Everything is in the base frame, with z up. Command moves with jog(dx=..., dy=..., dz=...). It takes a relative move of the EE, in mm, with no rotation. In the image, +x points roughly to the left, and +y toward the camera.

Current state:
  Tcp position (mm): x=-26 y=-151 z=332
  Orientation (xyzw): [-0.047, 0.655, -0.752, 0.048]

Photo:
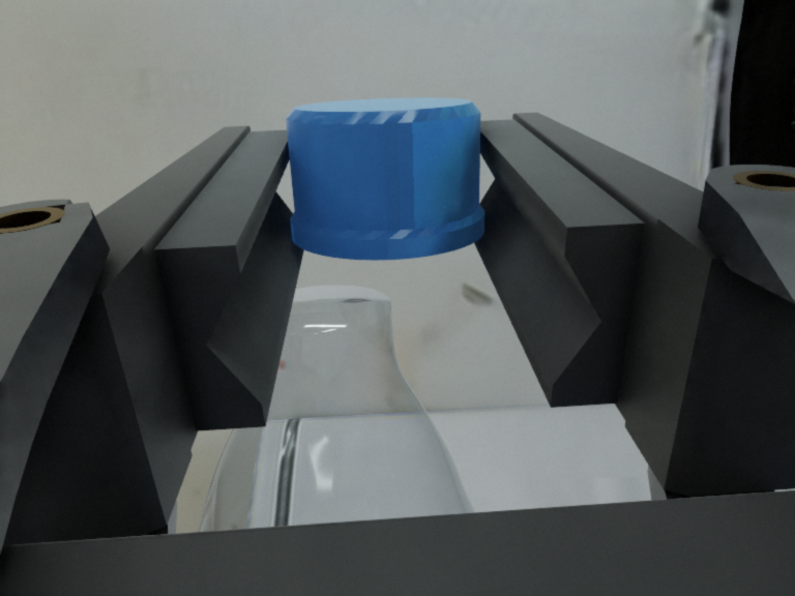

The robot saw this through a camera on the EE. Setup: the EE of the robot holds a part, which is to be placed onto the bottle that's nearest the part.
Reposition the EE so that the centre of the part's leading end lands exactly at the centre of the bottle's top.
jog(dx=13, dy=-4, dz=-15)
